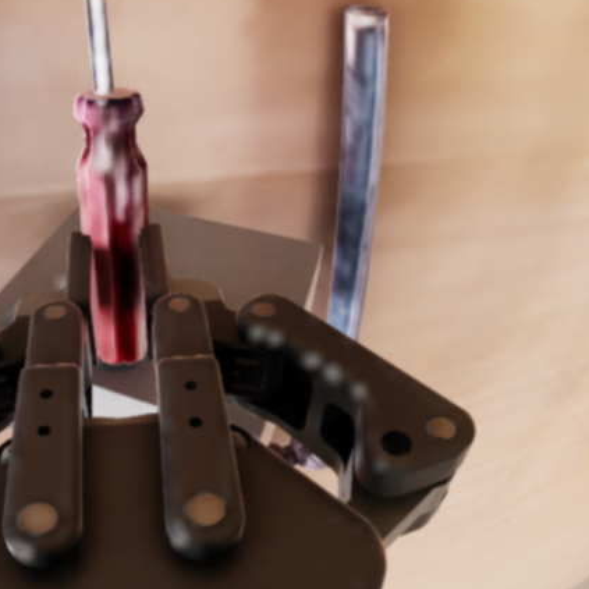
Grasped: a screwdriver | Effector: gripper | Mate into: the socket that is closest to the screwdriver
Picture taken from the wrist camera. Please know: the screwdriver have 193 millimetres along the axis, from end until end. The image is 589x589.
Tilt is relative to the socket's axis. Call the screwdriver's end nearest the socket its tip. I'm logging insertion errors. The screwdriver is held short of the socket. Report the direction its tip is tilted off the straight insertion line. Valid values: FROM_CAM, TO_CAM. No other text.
TO_CAM
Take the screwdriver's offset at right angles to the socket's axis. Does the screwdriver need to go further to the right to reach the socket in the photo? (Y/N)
N
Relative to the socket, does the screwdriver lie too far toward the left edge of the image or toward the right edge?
It lies too far toward the right edge.
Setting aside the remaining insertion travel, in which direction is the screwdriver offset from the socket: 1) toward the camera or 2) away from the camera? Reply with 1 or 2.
1
